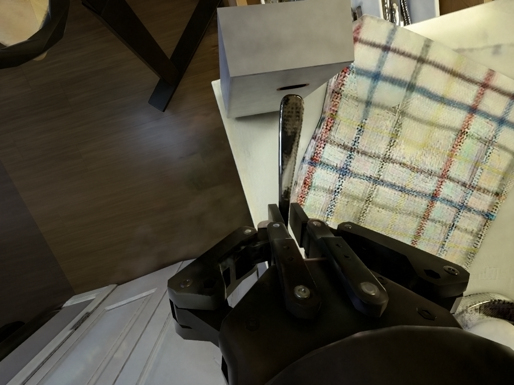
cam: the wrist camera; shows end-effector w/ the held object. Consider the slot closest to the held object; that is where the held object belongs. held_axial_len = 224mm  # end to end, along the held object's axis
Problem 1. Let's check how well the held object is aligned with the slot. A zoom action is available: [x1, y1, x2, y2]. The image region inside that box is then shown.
[230, 70, 380, 220]
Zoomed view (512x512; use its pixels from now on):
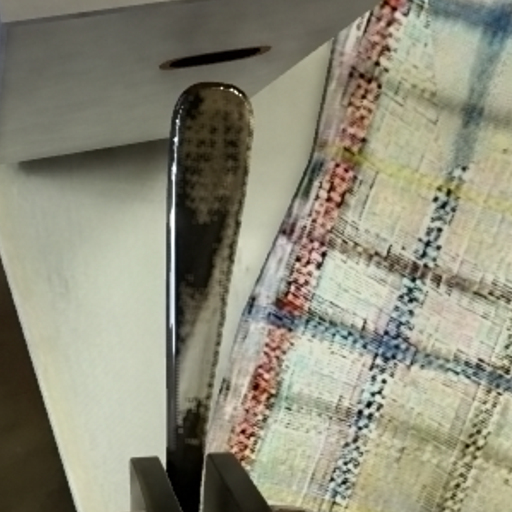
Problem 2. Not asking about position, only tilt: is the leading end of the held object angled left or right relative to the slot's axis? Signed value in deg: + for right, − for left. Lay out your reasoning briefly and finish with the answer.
Leading end at (216, 82)
50 mm back along its center line: (196, 311)
If it were straight, that would be at (246, 309)
The difference has a component of 49.9 px left
At about 4.32 px/mm, that's 49.9 / 4.32 = 11.6 mm
Its tail end leans asin(11.6 / 50) = 13° that way, so its leading end points right
Final answer: 13
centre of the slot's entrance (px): (214, 58)
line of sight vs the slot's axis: 76°
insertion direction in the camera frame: [-0.18, -0.96, -0.21]
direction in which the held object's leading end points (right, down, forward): [0.05, -0.96, -0.26]
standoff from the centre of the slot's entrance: 5.3 mm
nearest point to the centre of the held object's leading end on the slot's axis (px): (218, 83)
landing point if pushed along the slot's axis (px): (213, 56)
